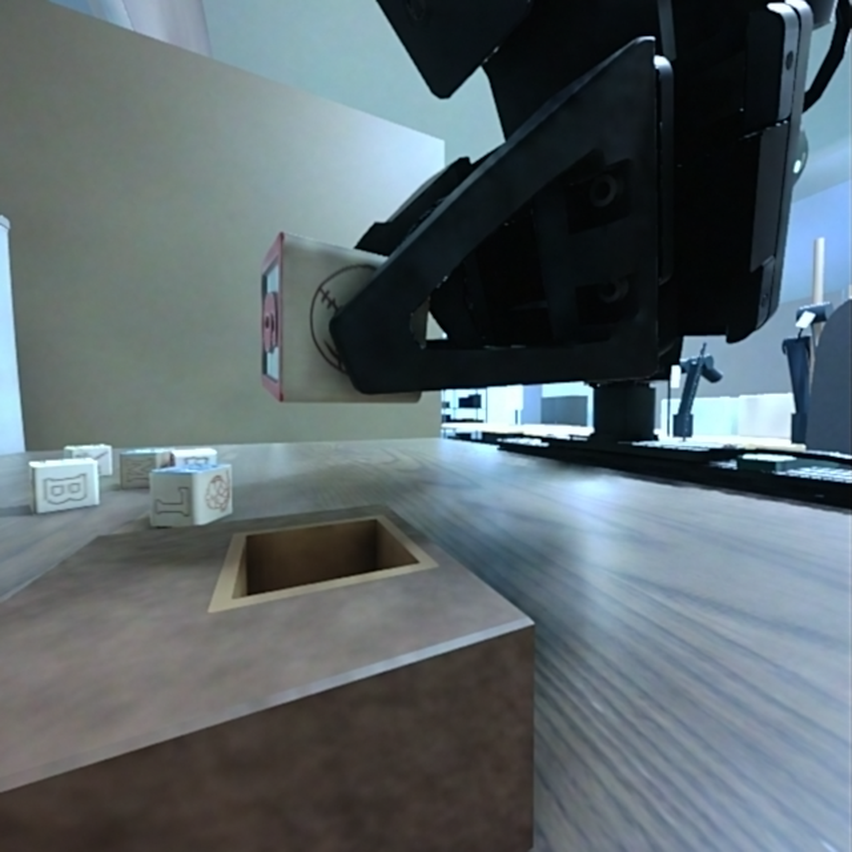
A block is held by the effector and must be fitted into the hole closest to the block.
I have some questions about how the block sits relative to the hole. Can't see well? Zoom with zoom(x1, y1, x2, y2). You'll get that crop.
zoom(100, 220, 630, 750)
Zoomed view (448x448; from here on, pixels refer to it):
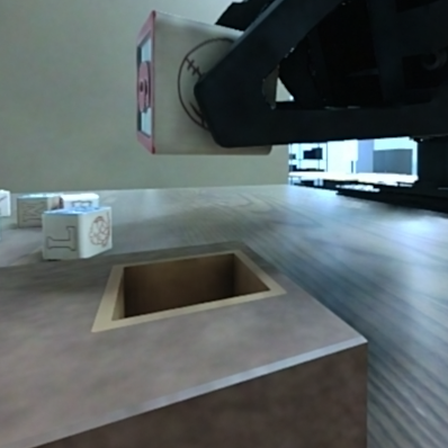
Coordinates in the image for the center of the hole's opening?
(189, 277)
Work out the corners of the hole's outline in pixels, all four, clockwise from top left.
(123, 266), (233, 252), (271, 290), (110, 321)
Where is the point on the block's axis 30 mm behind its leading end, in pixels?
(204, 37)
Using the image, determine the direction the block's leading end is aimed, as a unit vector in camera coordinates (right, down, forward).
[-0.09, 0.98, 0.19]
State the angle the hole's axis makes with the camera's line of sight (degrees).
70°
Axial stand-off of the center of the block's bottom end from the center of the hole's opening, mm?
33 mm
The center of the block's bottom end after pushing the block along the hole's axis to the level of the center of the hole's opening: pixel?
(202, 263)
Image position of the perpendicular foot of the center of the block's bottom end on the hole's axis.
(187, 146)
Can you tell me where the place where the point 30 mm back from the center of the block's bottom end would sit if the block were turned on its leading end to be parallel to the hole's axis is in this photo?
(199, 42)
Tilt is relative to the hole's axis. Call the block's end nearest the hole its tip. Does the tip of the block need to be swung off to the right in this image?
Yes.
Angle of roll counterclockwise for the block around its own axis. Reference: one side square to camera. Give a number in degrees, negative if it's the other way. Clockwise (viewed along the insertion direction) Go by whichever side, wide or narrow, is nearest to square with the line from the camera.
17
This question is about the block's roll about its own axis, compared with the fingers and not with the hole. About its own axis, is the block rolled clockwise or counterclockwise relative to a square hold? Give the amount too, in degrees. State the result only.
Clockwise, 2°
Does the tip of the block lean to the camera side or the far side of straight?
It leans to the far side, by 10°.
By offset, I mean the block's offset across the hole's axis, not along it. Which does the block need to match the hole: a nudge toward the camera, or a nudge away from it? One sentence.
It needs a nudge toward the camera.
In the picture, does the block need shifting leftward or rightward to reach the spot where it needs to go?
It needs shifting leftward.
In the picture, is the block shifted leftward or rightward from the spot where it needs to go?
It's shifted rightward.
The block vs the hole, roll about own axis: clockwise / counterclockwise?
Counterclockwise
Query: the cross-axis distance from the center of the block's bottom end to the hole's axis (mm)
10 mm
